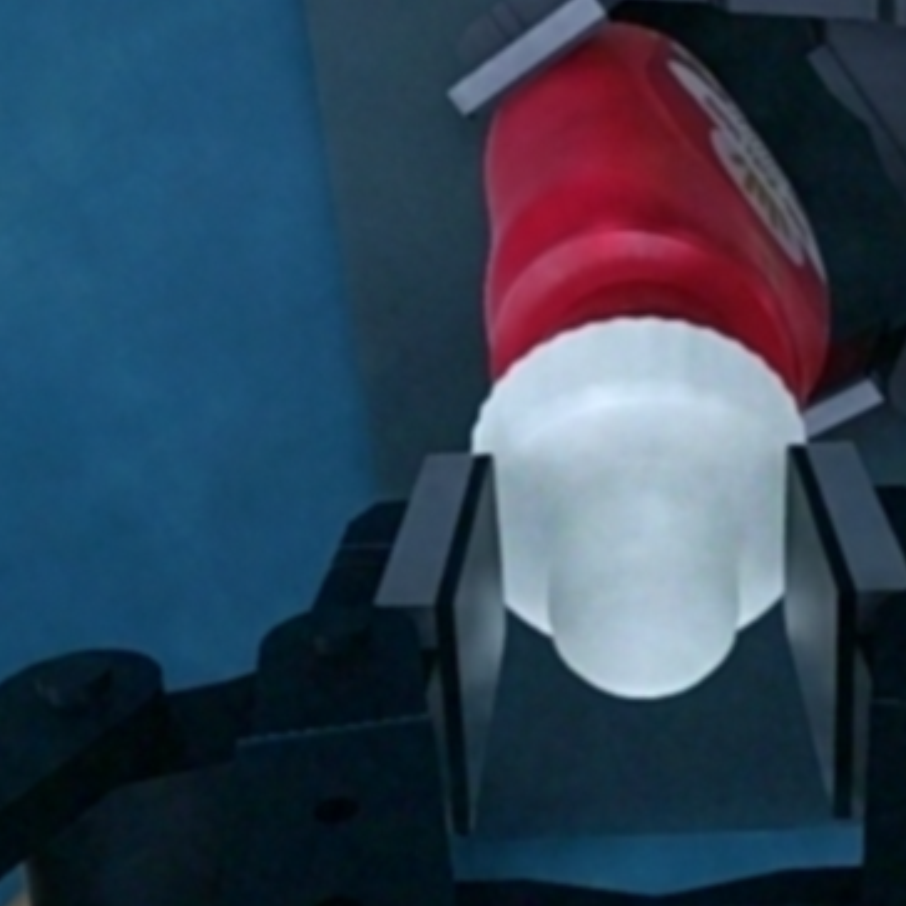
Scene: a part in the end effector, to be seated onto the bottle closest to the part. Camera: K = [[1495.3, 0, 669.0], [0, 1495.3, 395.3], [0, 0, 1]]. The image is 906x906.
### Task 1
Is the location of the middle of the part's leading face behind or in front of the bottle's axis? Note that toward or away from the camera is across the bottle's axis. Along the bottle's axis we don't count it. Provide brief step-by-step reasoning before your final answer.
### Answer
Leading end at (639, 459), bottle at (638, 414)
Gap along the axis ≈ 22.2 mm
Pushed straight on, it lands at (647, 396)
Its miss has a component of 19.6 px toward the viewer
Scale that way ≈ 7.21 px/mm
Offset = 19.6 / 7.21 = 2.7 mm
=> in front
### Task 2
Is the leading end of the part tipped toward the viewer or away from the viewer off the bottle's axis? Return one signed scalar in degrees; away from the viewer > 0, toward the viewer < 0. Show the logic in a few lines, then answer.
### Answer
Leading end at (639, 459)
30 mm back along its center line: (644, 637)
If it were straight, that would be at (625, 575)
The difference has a component of 63.8 px away from the viewer
At about 9.11 px/mm, that's 63.8 / 9.11 = 7.0 mm
Its tail end leans asin(7.0 / 30) = 13° that way, so its leading end points toward the viewer
=> -13
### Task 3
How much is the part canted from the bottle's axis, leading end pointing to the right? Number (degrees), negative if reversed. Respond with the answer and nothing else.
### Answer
-5
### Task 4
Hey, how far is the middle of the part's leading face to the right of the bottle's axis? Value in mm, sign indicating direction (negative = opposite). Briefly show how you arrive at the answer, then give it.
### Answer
Leading end at (639, 459), bottle at (638, 414)
Gap along the axis ≈ 22.2 mm
Pushed straight on, it lands at (647, 396)
Its miss has a component of 7.0 px to the right
Scale that way ≈ 7.68 px/mm
Offset = 7.0 / 7.68 = 0.9 mm
=> 0.9
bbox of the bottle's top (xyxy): [524, 304, 752, 519]
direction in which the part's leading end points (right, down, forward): [-0.03, -0.55, 0.83]
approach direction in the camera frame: [0.03, -0.33, 0.94]
